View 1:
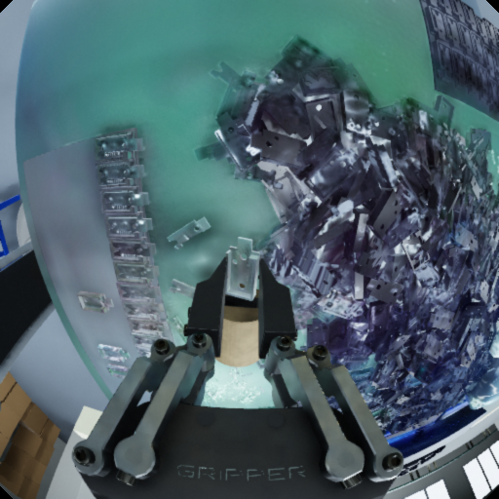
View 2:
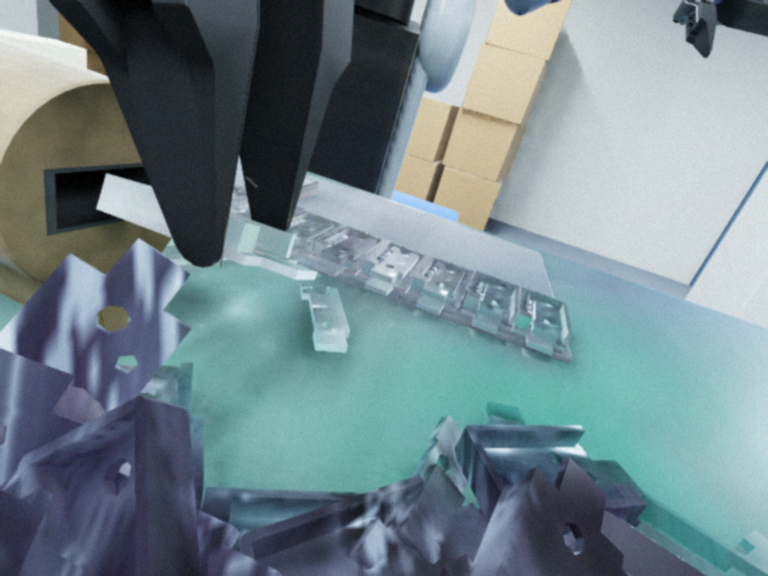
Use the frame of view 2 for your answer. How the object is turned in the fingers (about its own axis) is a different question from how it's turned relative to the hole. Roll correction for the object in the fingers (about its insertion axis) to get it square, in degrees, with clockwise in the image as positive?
-20°
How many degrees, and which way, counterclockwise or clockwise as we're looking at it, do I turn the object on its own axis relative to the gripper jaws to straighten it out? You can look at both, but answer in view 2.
20 degrees counterclockwise
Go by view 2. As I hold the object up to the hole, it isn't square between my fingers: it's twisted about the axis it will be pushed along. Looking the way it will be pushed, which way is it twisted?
Clockwise
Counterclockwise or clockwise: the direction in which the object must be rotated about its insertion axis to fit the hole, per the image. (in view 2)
counterclockwise
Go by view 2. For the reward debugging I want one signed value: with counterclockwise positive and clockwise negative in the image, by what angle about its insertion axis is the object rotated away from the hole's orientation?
-19°
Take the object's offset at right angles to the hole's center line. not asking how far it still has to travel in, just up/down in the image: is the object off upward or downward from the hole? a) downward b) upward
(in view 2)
b
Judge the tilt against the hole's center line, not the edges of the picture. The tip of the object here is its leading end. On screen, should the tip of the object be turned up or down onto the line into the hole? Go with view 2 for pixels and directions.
up
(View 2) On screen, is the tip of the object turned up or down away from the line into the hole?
down
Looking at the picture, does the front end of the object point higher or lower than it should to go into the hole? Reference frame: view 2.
lower
